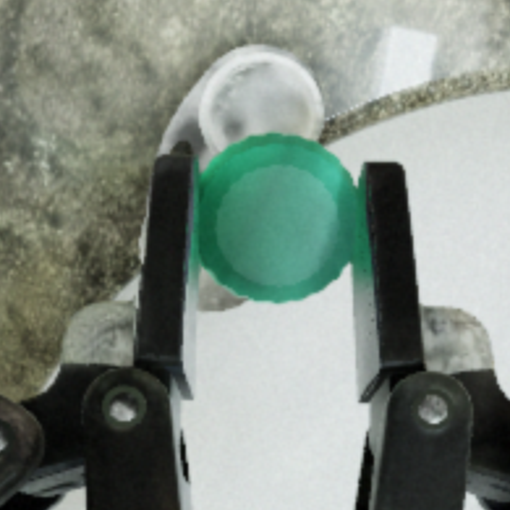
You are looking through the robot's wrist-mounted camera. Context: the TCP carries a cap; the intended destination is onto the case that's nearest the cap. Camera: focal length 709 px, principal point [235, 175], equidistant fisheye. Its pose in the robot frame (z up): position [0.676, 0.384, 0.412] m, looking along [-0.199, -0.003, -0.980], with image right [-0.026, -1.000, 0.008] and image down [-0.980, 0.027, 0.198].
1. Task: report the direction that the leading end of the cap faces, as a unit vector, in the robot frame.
[-0.06, 0.00, -1.00]
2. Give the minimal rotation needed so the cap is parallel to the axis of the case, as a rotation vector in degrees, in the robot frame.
[0, -3, 0]
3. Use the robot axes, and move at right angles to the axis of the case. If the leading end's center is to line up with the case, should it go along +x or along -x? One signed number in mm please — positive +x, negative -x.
+16.4
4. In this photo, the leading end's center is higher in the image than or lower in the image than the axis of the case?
lower
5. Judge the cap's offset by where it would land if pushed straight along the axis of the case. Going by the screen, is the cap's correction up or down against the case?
The correction is up on the screen.
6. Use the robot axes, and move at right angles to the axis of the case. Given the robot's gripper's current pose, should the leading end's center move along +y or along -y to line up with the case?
+y
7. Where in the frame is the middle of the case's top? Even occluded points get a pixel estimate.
[261, 114]
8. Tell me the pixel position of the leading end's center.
[274, 215]
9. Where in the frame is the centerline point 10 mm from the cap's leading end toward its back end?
[277, 226]
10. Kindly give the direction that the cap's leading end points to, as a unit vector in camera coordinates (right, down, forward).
[0.00, -0.14, 0.99]
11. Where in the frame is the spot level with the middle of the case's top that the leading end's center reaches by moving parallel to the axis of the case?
[268, 188]
